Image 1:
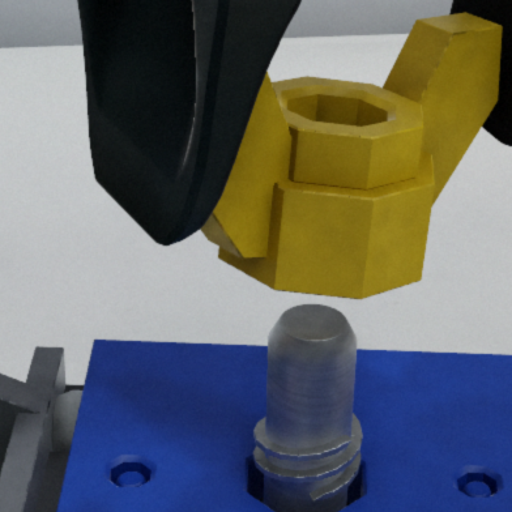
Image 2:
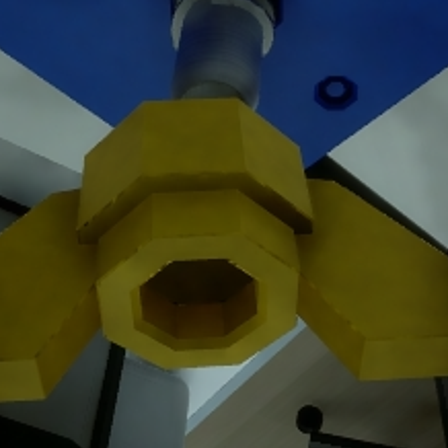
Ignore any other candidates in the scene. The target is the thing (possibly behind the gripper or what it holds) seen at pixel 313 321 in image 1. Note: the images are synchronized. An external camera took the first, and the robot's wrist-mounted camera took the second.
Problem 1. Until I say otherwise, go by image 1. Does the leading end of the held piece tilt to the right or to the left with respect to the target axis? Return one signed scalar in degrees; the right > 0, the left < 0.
-3
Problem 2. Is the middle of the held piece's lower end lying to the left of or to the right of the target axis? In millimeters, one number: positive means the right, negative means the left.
0.8
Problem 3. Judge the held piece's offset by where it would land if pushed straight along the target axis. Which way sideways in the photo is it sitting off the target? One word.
right
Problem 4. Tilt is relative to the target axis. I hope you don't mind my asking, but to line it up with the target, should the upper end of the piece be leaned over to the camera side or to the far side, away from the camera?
Camera side
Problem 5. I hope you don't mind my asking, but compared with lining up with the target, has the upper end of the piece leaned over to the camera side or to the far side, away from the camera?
Far side
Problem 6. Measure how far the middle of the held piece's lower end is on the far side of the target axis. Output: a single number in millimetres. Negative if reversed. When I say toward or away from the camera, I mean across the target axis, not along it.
-3.5
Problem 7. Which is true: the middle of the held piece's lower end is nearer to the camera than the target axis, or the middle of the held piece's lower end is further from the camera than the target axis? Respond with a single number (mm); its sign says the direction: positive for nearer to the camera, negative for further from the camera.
3.5
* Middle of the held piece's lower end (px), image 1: [321, 255]
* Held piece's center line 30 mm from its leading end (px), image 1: [340, 87]
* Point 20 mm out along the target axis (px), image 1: [318, 223]
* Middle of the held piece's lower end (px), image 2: [193, 182]
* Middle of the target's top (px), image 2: [212, 108]
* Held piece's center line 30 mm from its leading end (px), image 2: [200, 323]
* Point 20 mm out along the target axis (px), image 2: [202, 187]
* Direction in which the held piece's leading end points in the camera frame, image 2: [-0.07, -0.66, 0.75]
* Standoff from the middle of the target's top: 15.8 mm
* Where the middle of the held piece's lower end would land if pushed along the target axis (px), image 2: [202, 122]
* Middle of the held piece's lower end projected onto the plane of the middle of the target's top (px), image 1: [317, 332]
